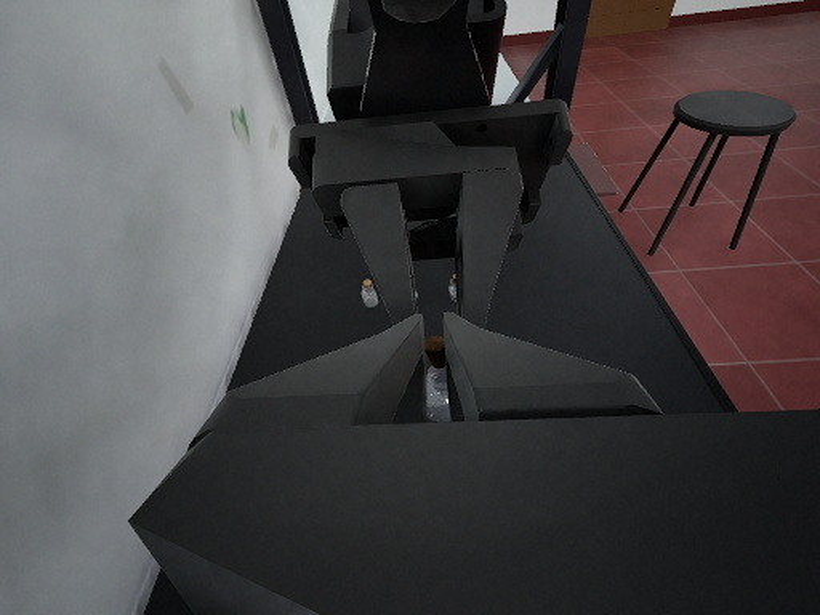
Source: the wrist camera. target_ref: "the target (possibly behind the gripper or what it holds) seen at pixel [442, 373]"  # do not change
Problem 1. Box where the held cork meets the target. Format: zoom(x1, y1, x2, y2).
zoom(350, 270, 520, 440)
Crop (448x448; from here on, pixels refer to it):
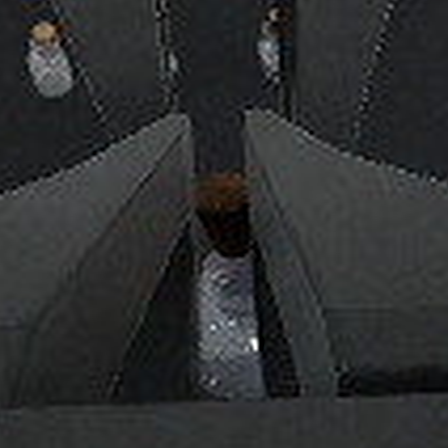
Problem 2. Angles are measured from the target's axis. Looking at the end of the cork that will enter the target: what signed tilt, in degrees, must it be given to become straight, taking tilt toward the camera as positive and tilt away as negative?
-10°
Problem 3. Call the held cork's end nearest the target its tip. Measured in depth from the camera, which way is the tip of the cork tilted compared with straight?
Toward the camera
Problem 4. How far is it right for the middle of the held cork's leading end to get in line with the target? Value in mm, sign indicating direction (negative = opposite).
1
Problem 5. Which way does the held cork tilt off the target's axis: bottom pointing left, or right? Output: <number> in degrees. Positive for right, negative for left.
11
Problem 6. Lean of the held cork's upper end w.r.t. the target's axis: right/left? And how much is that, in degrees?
Left, 11°
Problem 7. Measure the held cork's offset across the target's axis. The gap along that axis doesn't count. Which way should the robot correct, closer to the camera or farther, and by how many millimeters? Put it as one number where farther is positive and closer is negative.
-3 mm
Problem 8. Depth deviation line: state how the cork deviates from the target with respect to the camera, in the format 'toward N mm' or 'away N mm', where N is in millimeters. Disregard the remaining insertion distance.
away 3 mm
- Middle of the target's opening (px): x=243, y=271
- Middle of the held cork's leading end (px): x=237, y=246
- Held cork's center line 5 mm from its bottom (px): x=228, y=219
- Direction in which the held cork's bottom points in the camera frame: [0.28, 0.76, 0.58]
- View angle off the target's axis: 32°
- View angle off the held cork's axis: 45°
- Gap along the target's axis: 1 mm
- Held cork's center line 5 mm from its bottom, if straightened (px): x=236, y=223
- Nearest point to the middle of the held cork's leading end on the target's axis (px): x=242, y=266
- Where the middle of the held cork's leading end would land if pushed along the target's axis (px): x=237, y=251
